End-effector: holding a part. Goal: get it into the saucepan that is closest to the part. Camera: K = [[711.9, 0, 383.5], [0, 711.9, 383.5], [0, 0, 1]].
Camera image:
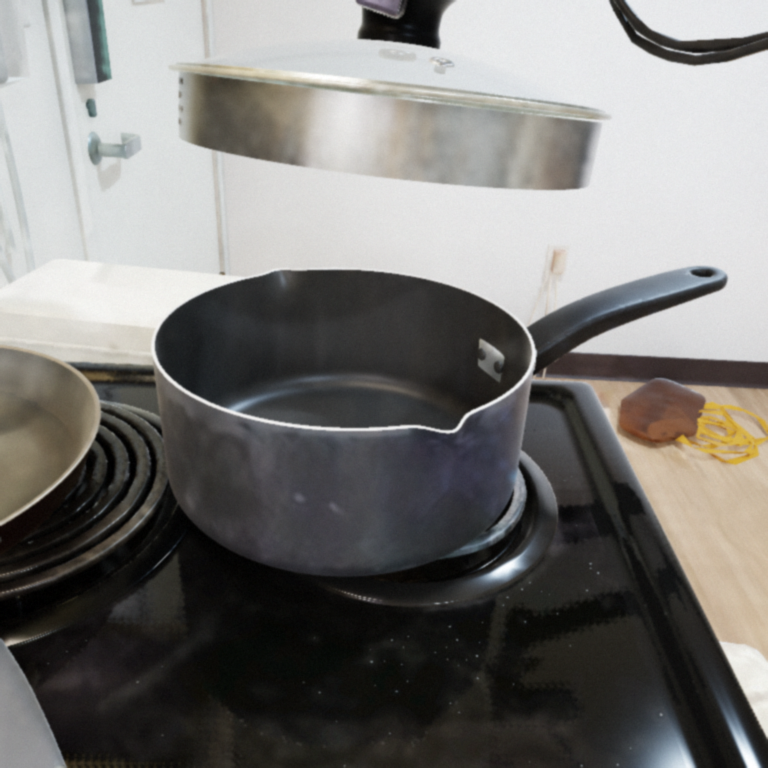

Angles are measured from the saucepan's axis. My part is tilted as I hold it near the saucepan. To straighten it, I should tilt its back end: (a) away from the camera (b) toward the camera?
b
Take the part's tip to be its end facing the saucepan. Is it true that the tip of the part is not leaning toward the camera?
No
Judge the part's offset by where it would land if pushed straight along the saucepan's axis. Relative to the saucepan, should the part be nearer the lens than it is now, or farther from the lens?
Nearer
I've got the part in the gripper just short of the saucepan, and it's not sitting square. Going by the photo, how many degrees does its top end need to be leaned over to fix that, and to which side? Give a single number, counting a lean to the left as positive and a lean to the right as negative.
4°
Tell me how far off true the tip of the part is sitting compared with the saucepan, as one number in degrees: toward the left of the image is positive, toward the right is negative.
4°
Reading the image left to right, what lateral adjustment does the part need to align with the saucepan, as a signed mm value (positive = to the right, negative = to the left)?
-18 mm
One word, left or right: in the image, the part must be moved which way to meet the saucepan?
left
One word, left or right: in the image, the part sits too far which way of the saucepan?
right
